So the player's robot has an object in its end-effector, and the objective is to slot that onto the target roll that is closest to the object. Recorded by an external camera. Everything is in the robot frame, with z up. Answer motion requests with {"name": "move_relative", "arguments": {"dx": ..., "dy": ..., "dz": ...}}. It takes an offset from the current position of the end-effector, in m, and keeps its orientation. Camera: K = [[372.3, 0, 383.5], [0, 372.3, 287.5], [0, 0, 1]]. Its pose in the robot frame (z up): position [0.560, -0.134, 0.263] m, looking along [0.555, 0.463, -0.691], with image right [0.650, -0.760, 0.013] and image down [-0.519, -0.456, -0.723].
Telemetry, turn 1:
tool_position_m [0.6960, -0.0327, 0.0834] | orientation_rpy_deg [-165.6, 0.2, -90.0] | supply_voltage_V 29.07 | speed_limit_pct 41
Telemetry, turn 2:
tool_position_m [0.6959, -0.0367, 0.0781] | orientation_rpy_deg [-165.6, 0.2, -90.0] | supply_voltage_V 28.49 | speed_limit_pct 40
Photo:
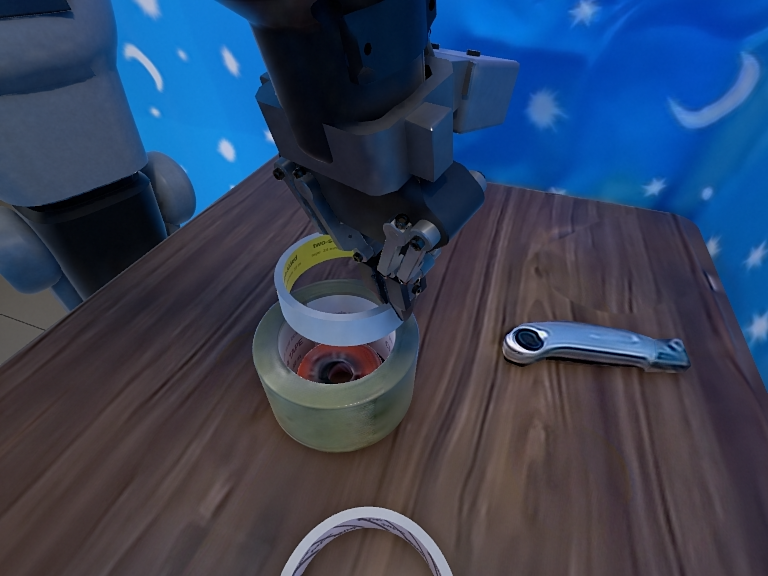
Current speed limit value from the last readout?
40%

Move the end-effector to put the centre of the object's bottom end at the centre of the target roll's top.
{"name": "move_relative", "arguments": {"dx": -0.0220, "dy": -0.0099, "dz": -0.0159}}

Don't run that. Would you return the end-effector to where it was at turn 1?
{"name": "move_relative", "arguments": {"dx": 0.0001, "dy": 0.0040, "dz": 0.0053}}

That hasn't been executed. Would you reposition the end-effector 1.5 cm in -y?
{"name": "move_relative", "arguments": {"dx": 0.0000, "dy": -0.0150, "dz": 0.0000}}
